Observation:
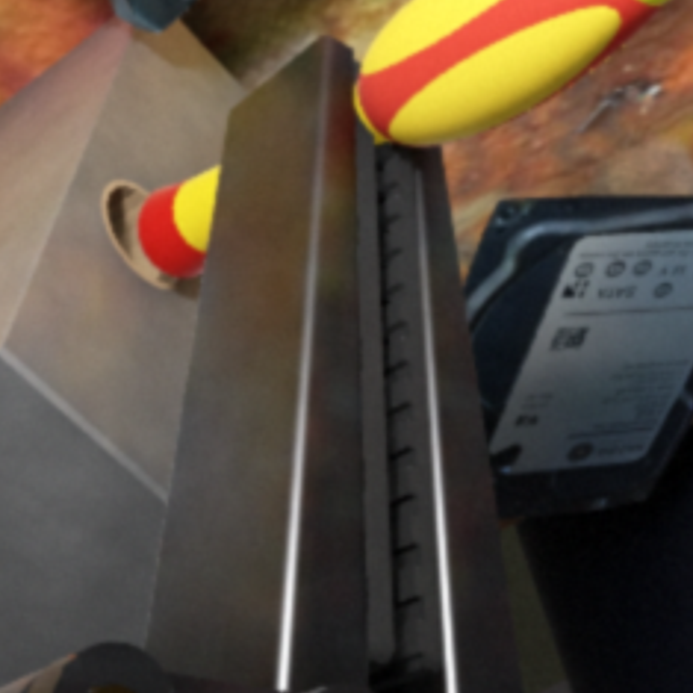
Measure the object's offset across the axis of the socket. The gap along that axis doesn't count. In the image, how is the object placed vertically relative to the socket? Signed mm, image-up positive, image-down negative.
-2.5 mm
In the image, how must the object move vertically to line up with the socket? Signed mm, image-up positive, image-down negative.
+2.5 mm
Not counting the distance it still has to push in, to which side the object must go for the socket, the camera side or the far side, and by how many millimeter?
To the far side, 2.4 mm.
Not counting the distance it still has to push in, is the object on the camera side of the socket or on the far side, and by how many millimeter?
On the camera side, 2.4 mm.
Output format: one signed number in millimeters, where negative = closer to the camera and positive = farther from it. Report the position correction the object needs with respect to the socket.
2.4
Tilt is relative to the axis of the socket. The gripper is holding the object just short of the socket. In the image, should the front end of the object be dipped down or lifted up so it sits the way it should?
down
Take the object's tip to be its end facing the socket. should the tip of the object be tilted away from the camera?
no
